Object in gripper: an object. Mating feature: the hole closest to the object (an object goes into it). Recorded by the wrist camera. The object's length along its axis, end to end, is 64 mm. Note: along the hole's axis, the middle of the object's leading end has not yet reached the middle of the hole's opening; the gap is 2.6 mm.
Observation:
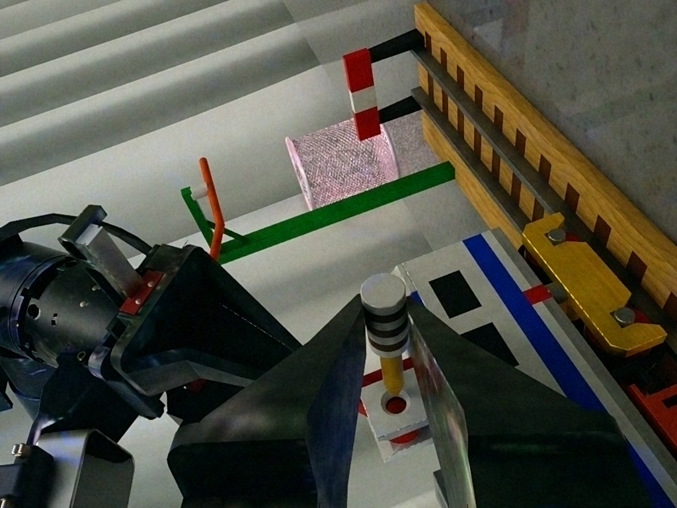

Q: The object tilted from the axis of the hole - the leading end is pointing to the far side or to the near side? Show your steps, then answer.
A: If it were straight, the object would be seen about 26° from end-on
It's seen about 29° from end-on
Its back end leans 29 - 26 = 3° to the far side, so its leading end points to the near side
So: Near side

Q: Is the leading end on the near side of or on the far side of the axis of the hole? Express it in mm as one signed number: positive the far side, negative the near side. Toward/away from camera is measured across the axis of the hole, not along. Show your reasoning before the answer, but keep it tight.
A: Leading end at (395, 392), hole at (395, 402)
Gap along the axis ≈ 2.6 mm
Pushed straight in, it lands at (395, 395)
Its miss has a component of 6.3 px to the far side
Scale that way ≈ 2.38 px/mm
Offset = 6.3 / 2.38 = 2.6 mm
So: 2.6

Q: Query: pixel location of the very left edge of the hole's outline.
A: (382, 404)

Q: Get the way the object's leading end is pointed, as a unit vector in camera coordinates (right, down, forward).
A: [0.13, 0.68, 0.72]

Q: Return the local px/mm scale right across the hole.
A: 2.6
